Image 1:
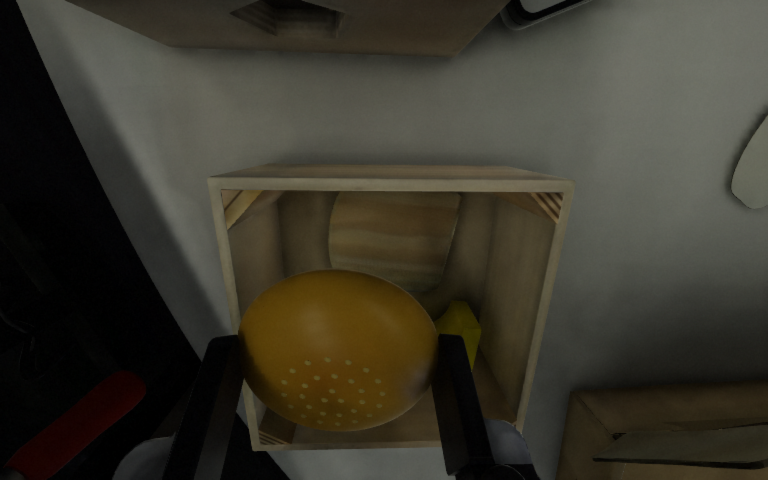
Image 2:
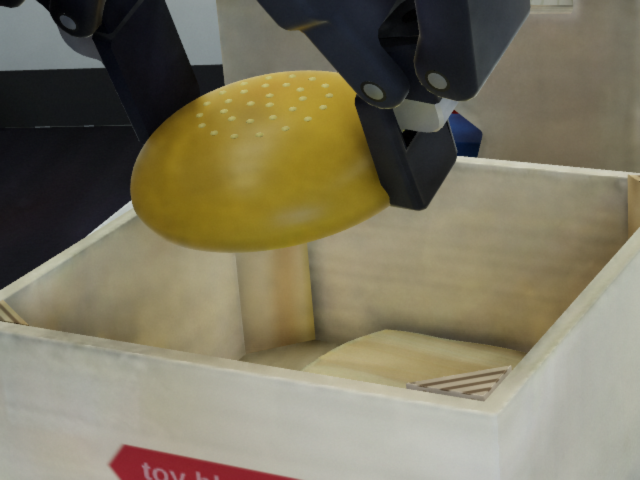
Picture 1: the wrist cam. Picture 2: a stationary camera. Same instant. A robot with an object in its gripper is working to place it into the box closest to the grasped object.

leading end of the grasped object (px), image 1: (341, 344)
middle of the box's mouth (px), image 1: (390, 335)
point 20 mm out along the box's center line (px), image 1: (393, 370)
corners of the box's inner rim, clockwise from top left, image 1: (218, 188), (563, 191), (512, 440), (260, 445)
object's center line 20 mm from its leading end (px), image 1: (333, 393)
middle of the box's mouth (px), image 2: (345, 246)
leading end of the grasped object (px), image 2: (281, 181)
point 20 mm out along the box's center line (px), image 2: (339, 166)
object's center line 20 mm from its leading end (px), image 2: (264, 107)
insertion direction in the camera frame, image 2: [0.08, 0.92, 0.37]
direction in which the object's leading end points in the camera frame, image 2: [0.18, 0.86, 0.48]
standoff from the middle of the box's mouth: 12.4 mm
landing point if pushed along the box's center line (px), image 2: (285, 229)
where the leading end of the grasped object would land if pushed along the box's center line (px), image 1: (344, 324)

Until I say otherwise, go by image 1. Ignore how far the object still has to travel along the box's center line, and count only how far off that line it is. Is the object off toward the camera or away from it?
toward

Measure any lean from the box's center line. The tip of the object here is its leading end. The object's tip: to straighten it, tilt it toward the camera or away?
Away, by 9.3°.

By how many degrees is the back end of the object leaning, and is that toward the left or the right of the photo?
1.5°, toward the left.

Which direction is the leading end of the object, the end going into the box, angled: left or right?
right

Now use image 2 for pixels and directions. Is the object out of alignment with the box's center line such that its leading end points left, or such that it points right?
right

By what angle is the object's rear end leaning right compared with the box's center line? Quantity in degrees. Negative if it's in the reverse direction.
-6.2
